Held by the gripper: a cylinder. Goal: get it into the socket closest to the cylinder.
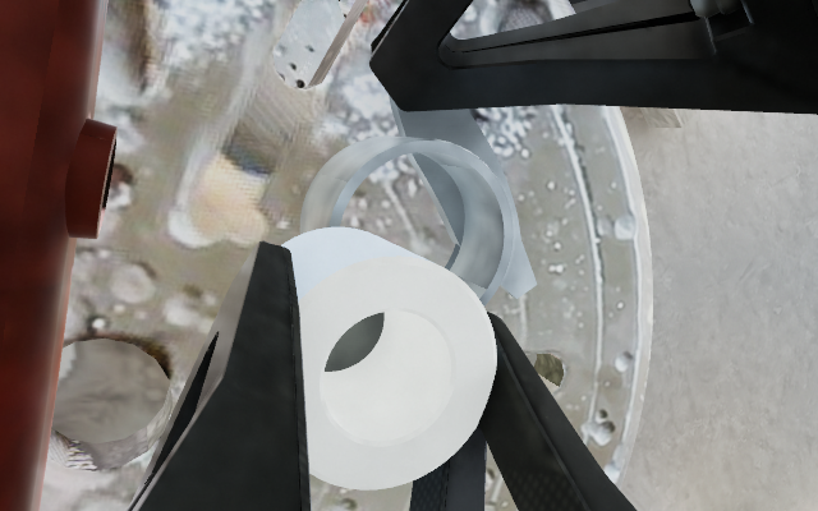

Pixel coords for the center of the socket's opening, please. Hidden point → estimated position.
(424, 242)
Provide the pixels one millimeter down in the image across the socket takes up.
5.0
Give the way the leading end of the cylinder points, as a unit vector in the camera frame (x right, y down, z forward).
[-0.35, -0.17, 0.92]
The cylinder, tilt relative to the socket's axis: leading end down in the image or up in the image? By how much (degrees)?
0°
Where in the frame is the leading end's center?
(332, 319)
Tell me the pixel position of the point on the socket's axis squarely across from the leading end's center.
(433, 246)
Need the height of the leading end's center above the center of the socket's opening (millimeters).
4.6 mm
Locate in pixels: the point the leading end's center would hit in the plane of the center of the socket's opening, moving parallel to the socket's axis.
(326, 313)
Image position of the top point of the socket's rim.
(425, 151)
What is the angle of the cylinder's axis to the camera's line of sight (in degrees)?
21°
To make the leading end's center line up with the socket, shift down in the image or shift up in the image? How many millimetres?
Up, 12.4 mm
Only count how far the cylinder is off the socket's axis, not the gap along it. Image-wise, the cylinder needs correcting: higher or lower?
Higher
